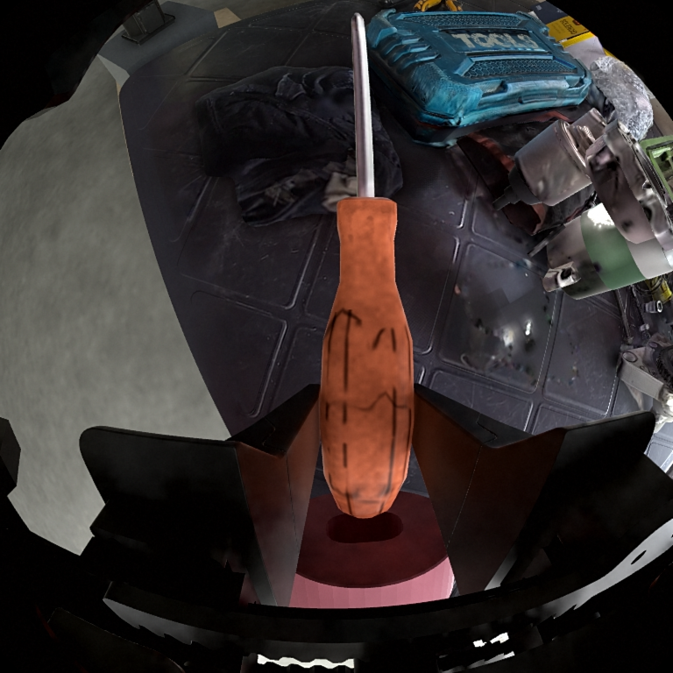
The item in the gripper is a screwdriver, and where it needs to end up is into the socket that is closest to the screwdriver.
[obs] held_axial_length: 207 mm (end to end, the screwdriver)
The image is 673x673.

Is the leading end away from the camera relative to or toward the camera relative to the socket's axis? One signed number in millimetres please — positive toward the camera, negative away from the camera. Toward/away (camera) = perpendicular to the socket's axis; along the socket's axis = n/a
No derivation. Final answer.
8.5
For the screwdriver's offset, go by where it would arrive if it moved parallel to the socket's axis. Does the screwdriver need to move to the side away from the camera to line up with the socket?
Yes
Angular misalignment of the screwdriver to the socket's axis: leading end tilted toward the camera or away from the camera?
Away
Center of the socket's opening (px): (364, 526)
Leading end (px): (363, 510)
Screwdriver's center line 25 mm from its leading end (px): (365, 453)
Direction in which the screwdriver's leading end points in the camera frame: [0.01, 1.00, 0.10]
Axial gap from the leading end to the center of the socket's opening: 12.6 mm
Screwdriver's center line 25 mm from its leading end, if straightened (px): (361, 449)
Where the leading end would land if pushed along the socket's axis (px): (364, 536)
